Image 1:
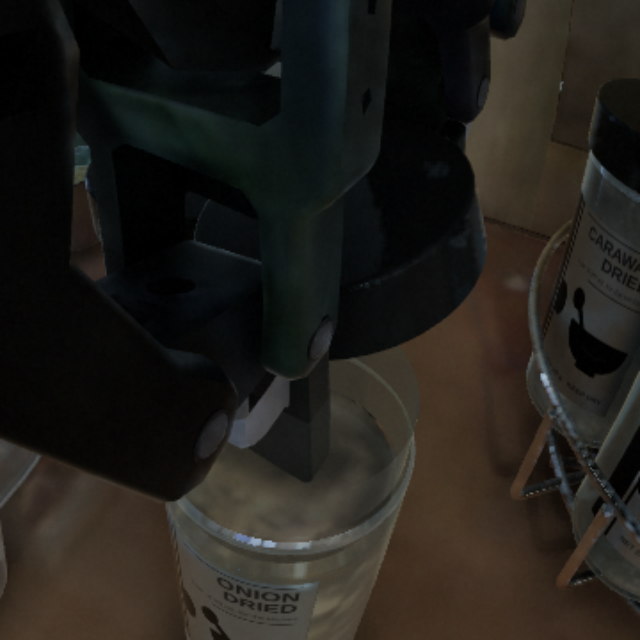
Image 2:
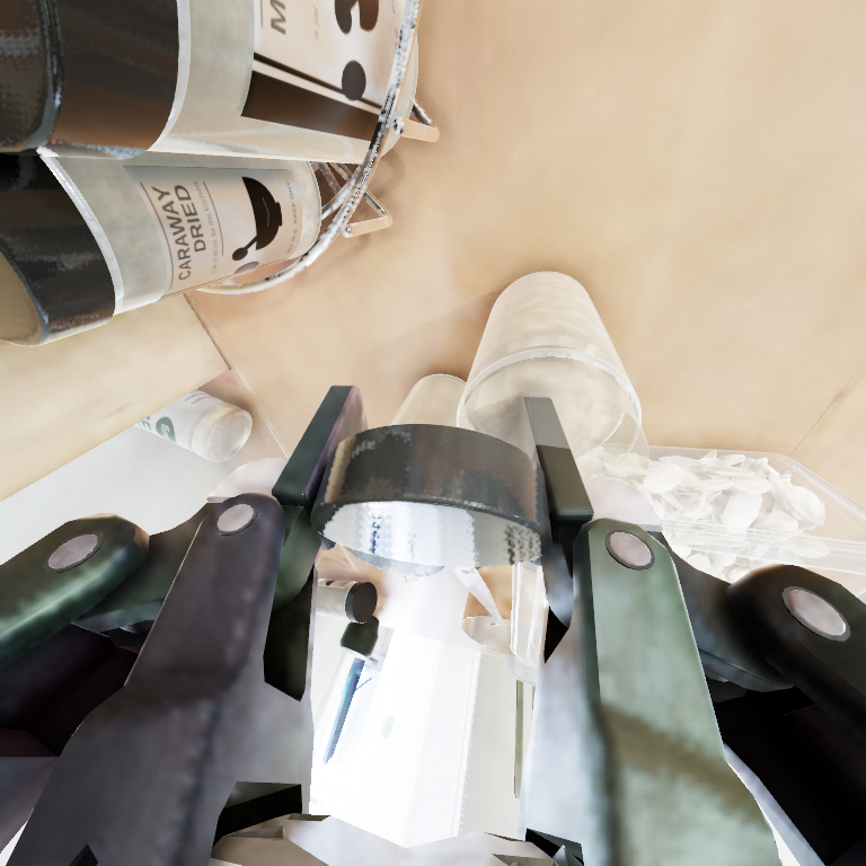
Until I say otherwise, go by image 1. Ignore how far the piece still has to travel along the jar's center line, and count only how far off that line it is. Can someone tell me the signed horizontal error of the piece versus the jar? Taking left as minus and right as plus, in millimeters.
+7.6 mm

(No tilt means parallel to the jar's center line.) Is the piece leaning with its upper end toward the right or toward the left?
Its upper end is leaning toward the left.

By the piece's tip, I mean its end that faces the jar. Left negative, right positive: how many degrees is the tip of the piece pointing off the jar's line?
18°

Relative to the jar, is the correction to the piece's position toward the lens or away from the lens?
Toward the lens

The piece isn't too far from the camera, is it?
Yes, it is.
